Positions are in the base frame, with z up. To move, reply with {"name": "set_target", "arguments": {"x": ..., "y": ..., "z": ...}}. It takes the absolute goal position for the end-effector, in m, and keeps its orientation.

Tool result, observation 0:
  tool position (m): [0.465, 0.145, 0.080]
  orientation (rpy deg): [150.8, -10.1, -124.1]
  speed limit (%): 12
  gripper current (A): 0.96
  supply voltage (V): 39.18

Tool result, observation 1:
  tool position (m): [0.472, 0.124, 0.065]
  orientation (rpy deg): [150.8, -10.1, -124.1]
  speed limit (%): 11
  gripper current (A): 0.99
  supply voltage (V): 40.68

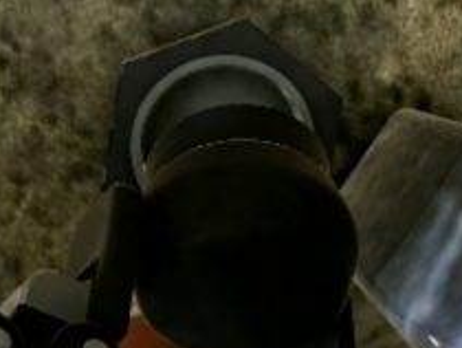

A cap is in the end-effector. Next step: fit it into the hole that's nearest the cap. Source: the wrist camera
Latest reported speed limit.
11%

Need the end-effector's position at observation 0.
[0.465, 0.145, 0.080]

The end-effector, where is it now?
[0.472, 0.124, 0.065]
